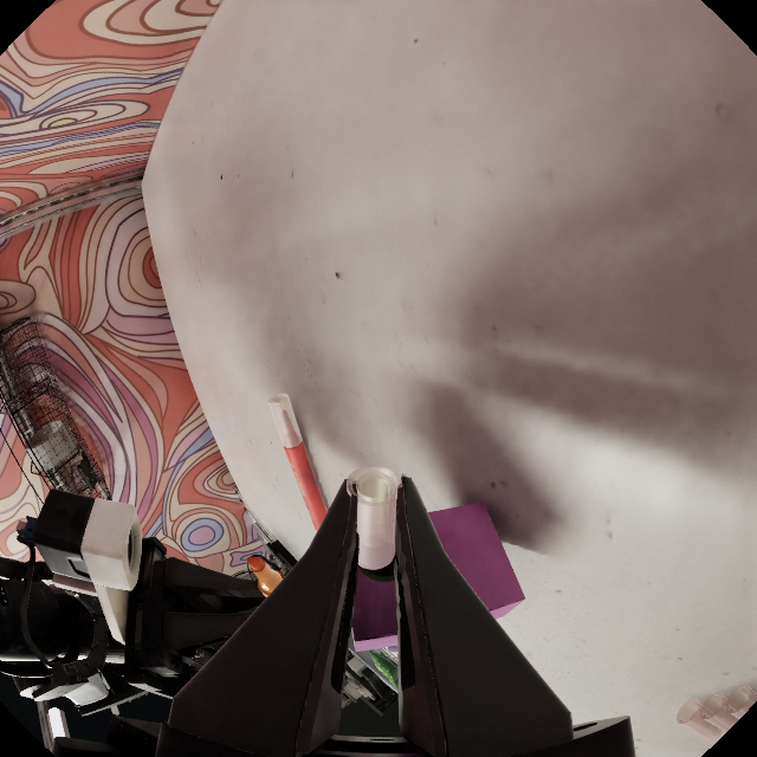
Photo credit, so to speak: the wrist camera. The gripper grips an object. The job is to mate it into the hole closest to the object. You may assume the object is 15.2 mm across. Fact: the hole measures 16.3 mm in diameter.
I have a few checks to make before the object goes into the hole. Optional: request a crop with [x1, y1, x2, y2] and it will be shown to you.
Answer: [300, 460, 430, 590]
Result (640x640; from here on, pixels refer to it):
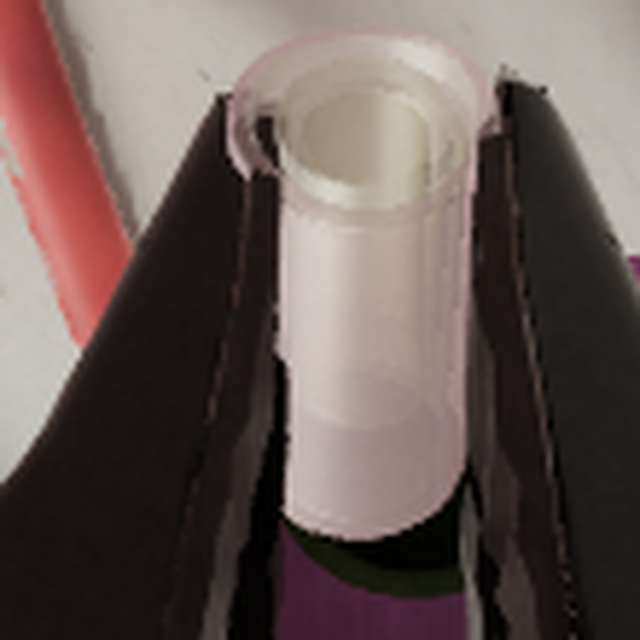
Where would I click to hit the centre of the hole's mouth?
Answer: x=413, y=470
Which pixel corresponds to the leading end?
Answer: x=356, y=447
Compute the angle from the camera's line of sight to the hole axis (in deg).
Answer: 24.6
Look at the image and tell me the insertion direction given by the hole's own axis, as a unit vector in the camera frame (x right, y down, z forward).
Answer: [-0.04, 0.81, 0.59]
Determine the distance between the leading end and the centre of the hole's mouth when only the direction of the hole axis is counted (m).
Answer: 0.0035
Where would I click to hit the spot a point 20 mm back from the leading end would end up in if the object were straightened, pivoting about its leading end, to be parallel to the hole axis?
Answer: x=366, y=311
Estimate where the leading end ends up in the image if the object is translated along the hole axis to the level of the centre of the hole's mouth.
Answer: x=355, y=467
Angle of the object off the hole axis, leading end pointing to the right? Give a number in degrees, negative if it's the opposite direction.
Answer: 1.5
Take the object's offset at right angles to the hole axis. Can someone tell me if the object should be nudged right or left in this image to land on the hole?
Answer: It should be nudged right.
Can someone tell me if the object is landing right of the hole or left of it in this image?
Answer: It's landing left of it.
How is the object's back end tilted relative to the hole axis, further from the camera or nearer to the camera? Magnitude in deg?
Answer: 4.8° further
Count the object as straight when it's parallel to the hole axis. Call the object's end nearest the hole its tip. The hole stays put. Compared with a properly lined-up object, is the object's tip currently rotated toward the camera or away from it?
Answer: The tip is rotated 4.8° toward the camera.
